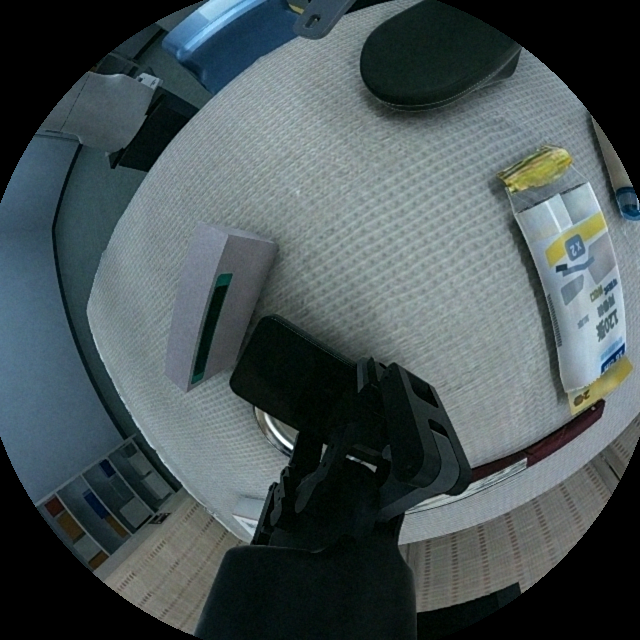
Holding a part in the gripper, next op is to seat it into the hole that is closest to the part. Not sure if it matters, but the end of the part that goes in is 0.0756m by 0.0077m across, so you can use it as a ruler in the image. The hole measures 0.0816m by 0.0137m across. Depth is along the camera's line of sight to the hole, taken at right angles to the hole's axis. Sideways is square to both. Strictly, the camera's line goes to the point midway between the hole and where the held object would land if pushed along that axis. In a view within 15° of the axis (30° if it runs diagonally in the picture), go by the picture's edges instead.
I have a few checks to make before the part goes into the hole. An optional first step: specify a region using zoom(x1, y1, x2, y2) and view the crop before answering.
zoom(110, 160, 440, 490)
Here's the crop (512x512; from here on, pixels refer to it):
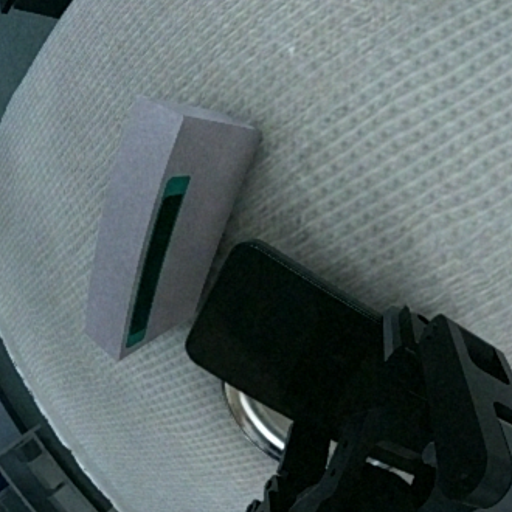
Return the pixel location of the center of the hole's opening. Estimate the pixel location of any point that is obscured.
(151, 270)
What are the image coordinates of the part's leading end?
(207, 297)
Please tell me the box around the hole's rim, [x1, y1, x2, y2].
[129, 193, 183, 337]
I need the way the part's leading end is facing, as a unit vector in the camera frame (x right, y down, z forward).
[-0.85, -0.53, -0.07]
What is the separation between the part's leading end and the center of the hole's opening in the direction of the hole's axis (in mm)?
32.9 mm
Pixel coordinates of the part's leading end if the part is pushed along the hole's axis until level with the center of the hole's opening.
(155, 261)
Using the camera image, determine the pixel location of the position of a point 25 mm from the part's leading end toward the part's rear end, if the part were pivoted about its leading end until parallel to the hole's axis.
(252, 326)
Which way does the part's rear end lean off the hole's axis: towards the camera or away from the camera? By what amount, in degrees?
away, 13 degrees
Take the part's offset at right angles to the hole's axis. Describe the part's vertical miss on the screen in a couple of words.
Too far up
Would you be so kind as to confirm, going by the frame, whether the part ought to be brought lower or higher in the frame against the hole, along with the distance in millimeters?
Lower, 4.7 mm
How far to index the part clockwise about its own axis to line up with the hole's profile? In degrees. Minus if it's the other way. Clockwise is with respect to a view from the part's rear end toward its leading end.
1
